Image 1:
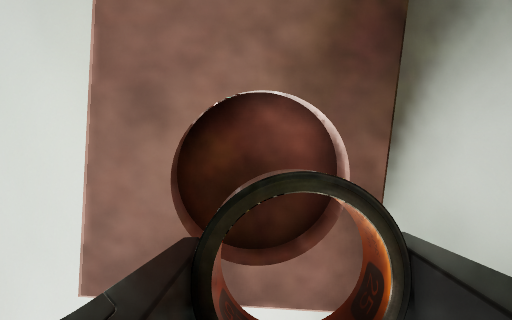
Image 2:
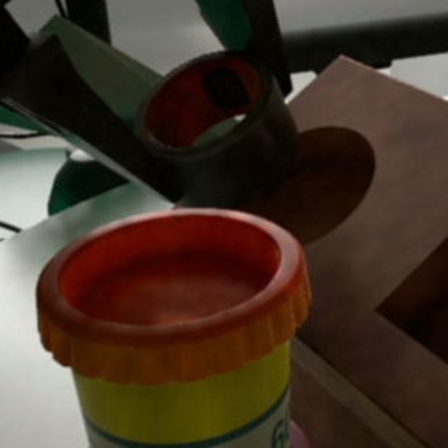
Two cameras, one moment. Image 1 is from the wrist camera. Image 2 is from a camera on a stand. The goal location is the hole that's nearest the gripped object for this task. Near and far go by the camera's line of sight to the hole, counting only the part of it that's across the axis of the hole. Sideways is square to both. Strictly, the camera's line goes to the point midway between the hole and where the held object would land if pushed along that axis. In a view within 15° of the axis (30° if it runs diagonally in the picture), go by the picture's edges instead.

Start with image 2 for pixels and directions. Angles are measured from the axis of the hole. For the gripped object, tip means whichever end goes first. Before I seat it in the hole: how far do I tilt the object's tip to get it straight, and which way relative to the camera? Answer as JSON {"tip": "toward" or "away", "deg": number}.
{"tip": "toward", "deg": 5.6}

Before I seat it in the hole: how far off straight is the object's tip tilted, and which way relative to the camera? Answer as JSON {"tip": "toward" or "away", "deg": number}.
{"tip": "away", "deg": 5.6}

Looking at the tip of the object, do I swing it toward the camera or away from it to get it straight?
Toward

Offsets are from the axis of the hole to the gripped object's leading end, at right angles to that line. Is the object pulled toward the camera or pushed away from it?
pushed

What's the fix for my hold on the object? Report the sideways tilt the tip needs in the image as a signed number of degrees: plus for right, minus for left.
4.7°

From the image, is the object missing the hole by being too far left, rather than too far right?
Yes

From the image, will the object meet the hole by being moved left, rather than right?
No

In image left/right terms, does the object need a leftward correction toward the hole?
No
